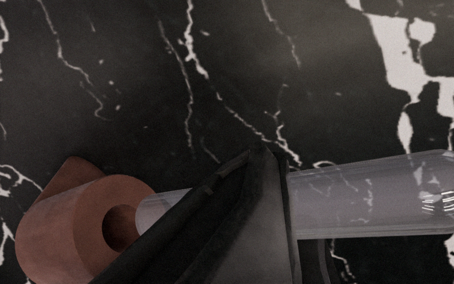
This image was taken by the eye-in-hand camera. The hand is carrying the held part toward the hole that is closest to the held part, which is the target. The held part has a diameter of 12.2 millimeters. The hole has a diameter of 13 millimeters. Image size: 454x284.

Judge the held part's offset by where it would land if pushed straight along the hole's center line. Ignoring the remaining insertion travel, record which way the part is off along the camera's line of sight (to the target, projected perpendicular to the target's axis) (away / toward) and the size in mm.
Toward, 2 mm
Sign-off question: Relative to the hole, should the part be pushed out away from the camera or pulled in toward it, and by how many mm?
Out away from the camera, 2 mm
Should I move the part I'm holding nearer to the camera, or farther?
I should move it farther.
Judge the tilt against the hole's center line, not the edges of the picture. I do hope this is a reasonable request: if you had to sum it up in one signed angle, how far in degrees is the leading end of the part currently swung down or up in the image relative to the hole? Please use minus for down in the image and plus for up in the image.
+4°
